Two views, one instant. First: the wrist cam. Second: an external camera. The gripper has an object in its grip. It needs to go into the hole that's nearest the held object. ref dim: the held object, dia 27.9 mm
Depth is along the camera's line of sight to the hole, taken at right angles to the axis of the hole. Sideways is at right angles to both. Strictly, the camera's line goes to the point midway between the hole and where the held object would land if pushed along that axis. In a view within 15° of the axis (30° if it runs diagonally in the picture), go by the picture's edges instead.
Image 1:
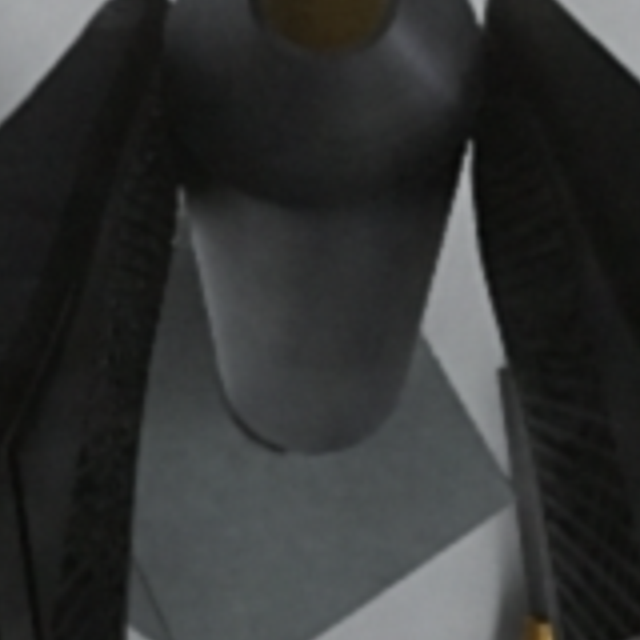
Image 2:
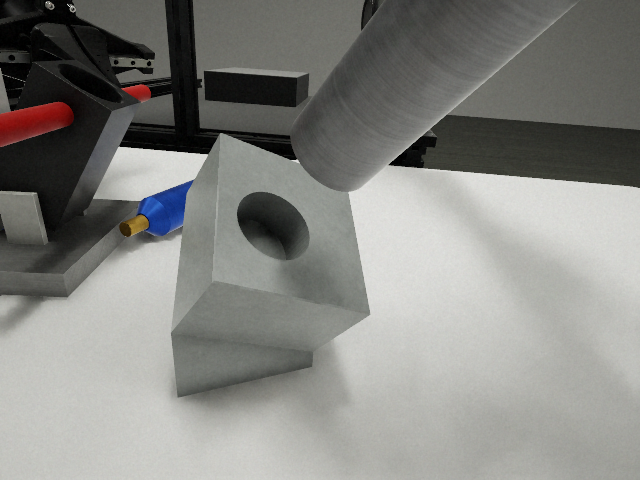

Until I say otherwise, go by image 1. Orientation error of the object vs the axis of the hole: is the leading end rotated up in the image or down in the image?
Down
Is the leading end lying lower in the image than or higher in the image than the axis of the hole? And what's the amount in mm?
2 mm lower
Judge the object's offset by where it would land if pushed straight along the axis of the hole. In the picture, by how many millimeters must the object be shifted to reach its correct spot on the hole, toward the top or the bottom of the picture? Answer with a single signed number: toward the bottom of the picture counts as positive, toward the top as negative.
-2 mm
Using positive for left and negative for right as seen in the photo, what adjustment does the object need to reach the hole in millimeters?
+1 mm
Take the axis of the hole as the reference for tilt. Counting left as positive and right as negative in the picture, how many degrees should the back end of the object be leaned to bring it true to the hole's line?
-2°
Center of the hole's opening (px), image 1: (297, 362)
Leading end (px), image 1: (314, 354)
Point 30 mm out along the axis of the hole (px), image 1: (303, 343)
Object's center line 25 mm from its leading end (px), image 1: (315, 305)
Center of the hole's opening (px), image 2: (275, 224)
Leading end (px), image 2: (329, 153)
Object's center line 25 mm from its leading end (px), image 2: (381, 98)
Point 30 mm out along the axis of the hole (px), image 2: (321, 171)
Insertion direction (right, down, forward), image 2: [-0.54, 0.52, 0.66]
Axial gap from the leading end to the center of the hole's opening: 35 mm
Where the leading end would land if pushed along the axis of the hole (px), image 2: (274, 218)
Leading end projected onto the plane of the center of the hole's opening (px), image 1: (306, 375)
